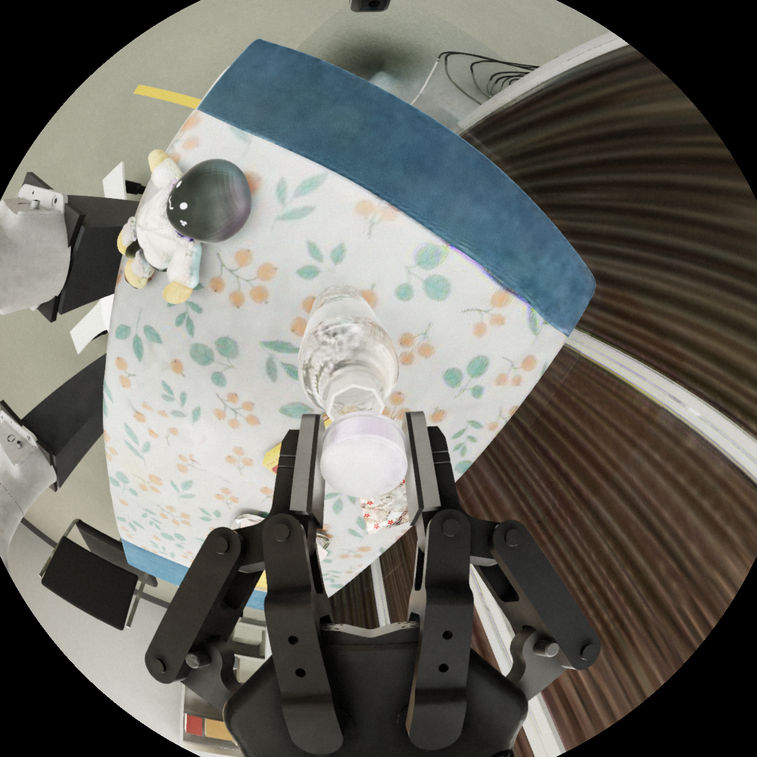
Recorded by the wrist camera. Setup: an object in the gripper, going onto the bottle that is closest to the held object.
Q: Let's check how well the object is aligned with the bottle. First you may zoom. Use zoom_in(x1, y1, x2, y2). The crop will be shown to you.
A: zoom_in(260, 340, 410, 490)
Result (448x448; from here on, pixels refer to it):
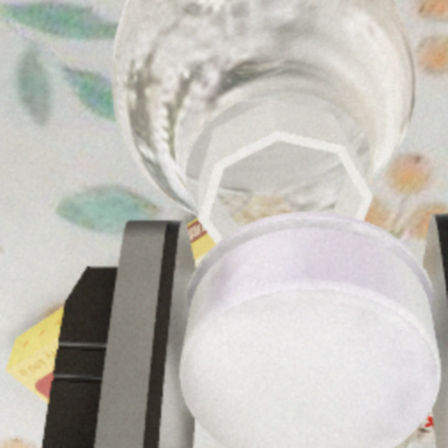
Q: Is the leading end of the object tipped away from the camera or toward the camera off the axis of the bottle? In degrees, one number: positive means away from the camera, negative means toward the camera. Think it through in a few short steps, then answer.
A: If it were straight, the object would be seen about 40° from end-on
It's seen about 39° from end-on
Its tail end leans 40 - 39 = 1° toward the camera, so its leading end points away from the camera
=> 1
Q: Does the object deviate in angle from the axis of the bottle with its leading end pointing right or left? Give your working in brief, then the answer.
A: Leading end at (310, 315)
10 mm back along its center line: (310, 368)
If it were straight, that would be at (320, 368)
The difference has a component of 9.2 px left
At about 8.59 px/mm, that's 9.2 / 8.59 = 1.1 mm
Its tail end leans asin(1.1 / 10) = 6° that way, so its leading end points right
=> right
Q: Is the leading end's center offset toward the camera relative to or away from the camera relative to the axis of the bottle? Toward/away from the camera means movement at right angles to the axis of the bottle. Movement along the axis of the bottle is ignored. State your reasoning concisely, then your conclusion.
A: Leading end at (310, 315), bottle at (286, 208)
Gap along the axis ≈ 23.1 mm
Pushed straight on, it lands at (292, 217)
Its miss has a component of 9.1 px away from the camera
Scale that way ≈ 5.67 px/mm
Offset = 9.1 / 5.67 = 1.6 mm
=> away
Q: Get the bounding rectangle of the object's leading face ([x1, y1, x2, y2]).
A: [185, 210, 433, 402]
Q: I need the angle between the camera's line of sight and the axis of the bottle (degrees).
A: 33
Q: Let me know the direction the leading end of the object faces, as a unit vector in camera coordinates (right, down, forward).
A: [-0.05, -0.44, 0.90]
